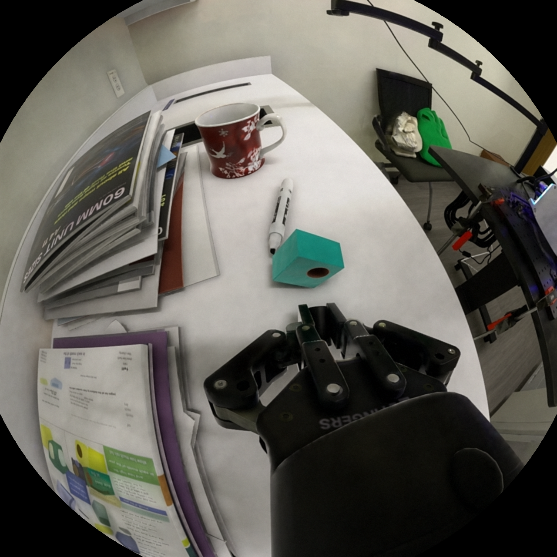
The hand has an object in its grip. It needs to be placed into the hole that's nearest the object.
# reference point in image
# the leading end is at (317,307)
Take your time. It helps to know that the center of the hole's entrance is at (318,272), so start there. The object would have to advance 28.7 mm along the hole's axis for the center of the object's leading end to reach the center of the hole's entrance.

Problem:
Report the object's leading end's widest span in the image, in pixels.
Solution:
20 px
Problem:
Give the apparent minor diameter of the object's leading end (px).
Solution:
2 px
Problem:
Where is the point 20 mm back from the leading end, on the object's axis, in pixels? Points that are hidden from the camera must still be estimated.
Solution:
(319,331)
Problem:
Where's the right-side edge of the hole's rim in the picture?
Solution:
(329,271)
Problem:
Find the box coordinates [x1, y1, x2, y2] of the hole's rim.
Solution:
[307, 267, 328, 277]
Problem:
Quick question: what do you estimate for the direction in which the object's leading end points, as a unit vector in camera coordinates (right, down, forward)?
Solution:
[-0.06, -0.96, 0.26]
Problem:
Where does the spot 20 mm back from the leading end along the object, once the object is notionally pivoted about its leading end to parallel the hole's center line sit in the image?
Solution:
(319,331)
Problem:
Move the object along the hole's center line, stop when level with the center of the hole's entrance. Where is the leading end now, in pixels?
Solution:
(314,275)
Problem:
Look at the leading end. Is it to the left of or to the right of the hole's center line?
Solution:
left
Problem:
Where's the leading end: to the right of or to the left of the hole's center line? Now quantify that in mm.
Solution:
left, 3.5 mm
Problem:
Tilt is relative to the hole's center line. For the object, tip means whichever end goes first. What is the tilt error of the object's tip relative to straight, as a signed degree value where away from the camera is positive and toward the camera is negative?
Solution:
-11°
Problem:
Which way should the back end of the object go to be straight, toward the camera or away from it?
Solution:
Toward the camera, by 11°.
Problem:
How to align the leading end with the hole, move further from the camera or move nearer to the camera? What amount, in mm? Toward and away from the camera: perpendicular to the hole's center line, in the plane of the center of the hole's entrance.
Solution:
nearer, 4.5 mm
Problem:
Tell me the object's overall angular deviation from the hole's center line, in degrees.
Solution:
11°
